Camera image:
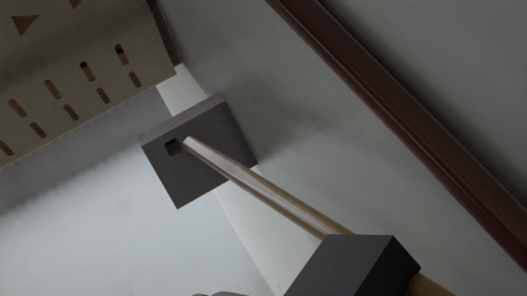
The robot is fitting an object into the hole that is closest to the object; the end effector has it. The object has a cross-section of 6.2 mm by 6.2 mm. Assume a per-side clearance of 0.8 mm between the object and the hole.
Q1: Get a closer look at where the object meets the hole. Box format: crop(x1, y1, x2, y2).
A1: crop(150, 80, 250, 180)
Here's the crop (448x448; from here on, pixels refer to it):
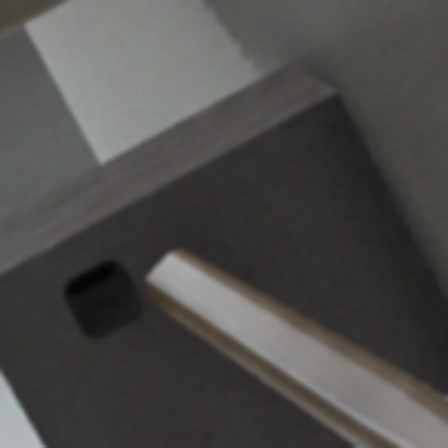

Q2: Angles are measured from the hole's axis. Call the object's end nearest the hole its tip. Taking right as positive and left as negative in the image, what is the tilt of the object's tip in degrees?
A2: -3°

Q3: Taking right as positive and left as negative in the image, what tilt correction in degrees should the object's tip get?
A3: 3°

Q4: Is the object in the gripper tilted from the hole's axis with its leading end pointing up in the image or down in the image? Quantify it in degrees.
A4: 3 deg down

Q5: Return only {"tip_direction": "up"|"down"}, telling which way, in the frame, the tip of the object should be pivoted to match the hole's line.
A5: {"tip_direction": "up"}

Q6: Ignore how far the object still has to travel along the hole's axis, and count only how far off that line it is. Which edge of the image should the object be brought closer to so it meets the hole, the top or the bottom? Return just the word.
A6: bottom

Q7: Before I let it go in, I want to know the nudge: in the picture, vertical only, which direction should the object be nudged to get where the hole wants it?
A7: Down

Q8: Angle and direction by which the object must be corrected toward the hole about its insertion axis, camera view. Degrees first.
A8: 16° clockwise

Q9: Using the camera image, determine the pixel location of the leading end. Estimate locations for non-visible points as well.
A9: (178, 283)

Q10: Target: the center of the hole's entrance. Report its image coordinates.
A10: (103, 299)

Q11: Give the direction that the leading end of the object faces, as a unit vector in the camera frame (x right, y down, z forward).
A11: [-0.29, -0.12, 0.95]

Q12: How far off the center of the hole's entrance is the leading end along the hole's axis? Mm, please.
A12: Can't tell exactly from nearly end-on: roughly 20 to 54 mm. A look from the side would help.

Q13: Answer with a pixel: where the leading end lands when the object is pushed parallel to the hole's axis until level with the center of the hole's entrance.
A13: (149, 246)

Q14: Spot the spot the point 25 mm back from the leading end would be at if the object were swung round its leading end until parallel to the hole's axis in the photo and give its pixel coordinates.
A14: (212, 326)
